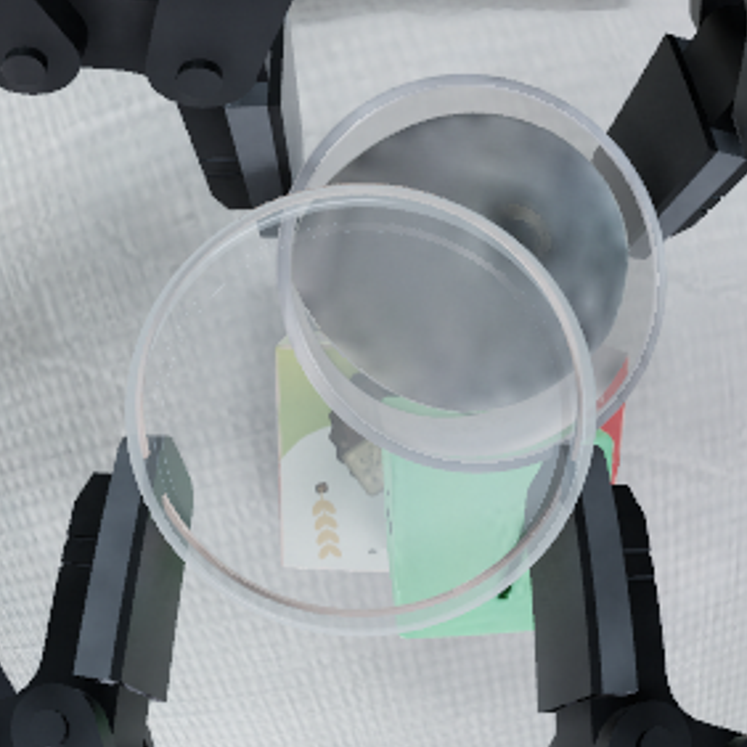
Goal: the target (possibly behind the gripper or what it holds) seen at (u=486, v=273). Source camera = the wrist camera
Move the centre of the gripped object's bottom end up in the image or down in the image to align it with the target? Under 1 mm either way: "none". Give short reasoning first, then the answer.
Leading end at x=362, y=423, target at x=486, y=273
Gap along the axis ≈ 5.0 mm
Pushed straight on, it lands at x=361, y=414
Its miss has a component of 147.2 px down in the image
Scale that way ≈ 7.07 px/mm
Offset = 147.2 / 7.07 = 20.8 mm
Answer: Up
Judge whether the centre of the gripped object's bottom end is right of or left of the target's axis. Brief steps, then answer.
Leading end at x=362, y=423, target at x=486, y=273
Gap along the axis ≈ 5.0 mm
Pushed straight on, it lands at x=361, y=414
Its miss has a component of 119.7 px left
Scale that way ≈ 7.04 px/mm
Offset = 119.7 / 7.04 = 17.0 mm
Answer: Left
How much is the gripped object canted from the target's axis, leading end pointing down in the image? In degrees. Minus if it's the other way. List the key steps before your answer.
Leading end at x=362, y=423
10 mm back along its center line: x=364, y=449
If it were straight, that would be at x=364, y=443
The difference has a component of 6.0 px down in the image
At about 8.02 px/mm, that's 6.0 / 8.02 = 0.7 mm
Its back end leans asin(0.7 / 10) = 4° that way, so its leading end points up in the image
Answer: -4
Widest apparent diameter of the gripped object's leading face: 449 px
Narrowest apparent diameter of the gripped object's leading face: 427 px
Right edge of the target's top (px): x=670, y=293
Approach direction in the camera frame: [0.10, -0.31, 0.95]
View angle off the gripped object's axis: 19°
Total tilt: 4°
